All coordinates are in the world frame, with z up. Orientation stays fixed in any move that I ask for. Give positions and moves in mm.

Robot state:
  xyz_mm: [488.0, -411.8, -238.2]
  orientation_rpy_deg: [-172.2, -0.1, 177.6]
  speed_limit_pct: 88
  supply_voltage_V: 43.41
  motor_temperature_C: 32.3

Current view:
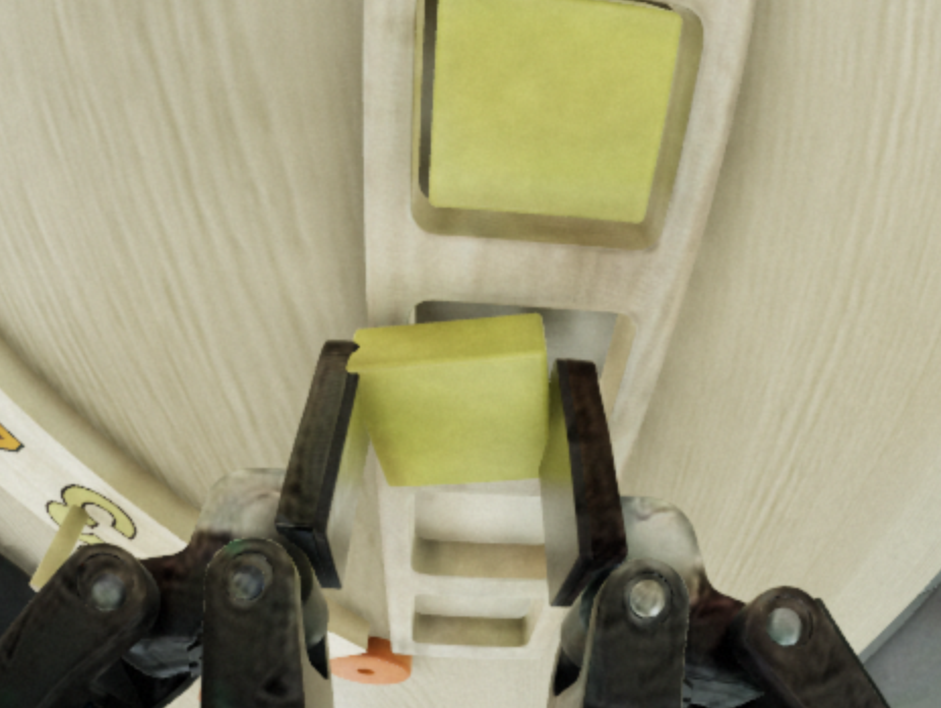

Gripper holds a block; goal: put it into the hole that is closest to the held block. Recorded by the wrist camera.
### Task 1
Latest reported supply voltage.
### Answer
43.41 V
